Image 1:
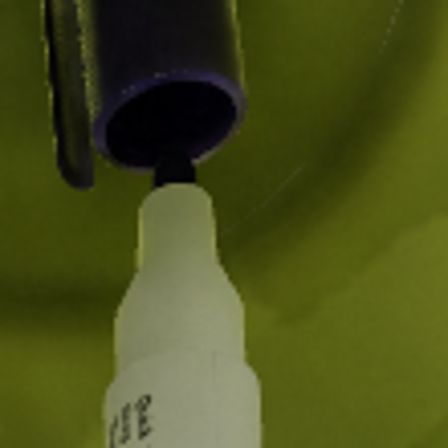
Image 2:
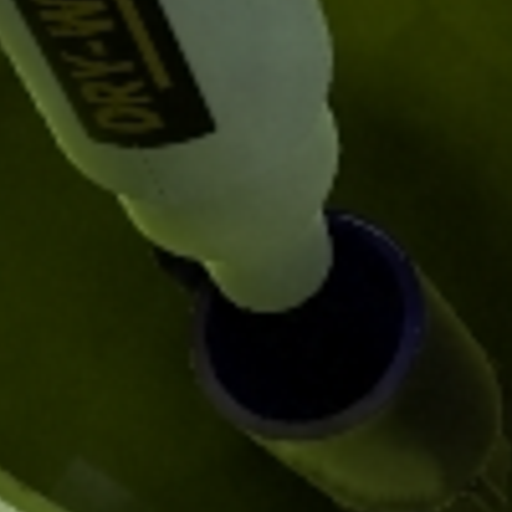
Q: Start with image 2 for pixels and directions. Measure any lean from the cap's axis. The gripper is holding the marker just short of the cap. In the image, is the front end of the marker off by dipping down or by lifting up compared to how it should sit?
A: down

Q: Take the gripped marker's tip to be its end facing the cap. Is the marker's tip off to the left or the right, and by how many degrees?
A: The left, 6°

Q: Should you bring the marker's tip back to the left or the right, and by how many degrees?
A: The right, 6°
